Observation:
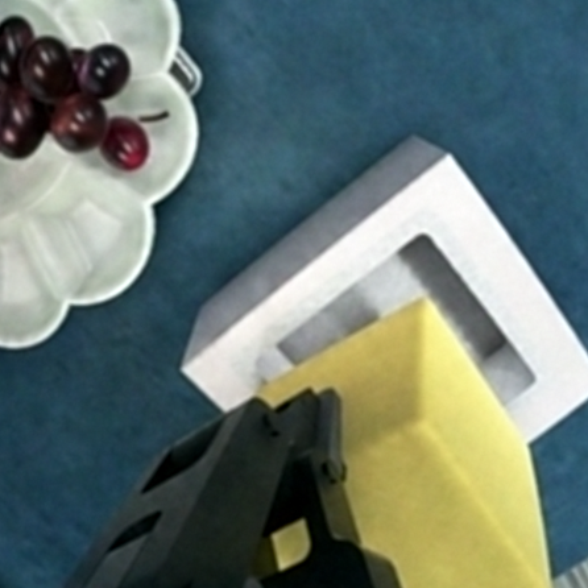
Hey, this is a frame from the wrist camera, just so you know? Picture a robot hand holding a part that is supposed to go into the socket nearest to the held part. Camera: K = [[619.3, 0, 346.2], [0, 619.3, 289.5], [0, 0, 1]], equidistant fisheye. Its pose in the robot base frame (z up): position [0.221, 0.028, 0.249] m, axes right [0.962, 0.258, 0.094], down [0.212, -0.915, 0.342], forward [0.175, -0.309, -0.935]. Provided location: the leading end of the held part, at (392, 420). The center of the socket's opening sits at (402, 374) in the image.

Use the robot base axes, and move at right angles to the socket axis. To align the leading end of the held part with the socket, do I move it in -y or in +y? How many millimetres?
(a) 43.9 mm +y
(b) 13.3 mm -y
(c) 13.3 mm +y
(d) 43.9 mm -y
c
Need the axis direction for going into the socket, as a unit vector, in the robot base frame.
[0.00, 0.00, -1.00]
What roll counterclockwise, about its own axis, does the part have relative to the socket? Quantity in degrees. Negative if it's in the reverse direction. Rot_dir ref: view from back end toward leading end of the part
-4
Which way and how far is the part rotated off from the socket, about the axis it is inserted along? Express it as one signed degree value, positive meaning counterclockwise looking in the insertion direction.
-4°
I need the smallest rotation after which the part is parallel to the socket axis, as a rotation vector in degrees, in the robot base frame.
[-6, 12, 0]
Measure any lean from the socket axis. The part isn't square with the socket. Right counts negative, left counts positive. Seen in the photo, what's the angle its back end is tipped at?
13°
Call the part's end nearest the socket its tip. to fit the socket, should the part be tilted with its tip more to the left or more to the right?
left
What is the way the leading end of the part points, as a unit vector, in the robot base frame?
[0.22, 0.10, -0.97]
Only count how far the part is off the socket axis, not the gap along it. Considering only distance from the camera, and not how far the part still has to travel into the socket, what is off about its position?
It is too far from the camera
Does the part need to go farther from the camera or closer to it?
Closer to the camera, by 10.5 mm.
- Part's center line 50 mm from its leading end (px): (378, 519)
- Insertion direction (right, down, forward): [-0.09, -0.34, 0.93]
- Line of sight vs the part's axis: 34°
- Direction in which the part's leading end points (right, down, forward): [0.14, -0.37, 0.92]
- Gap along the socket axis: 10.4 mm
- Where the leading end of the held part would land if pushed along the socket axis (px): (388, 405)
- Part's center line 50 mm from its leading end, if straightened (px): (421, 514)
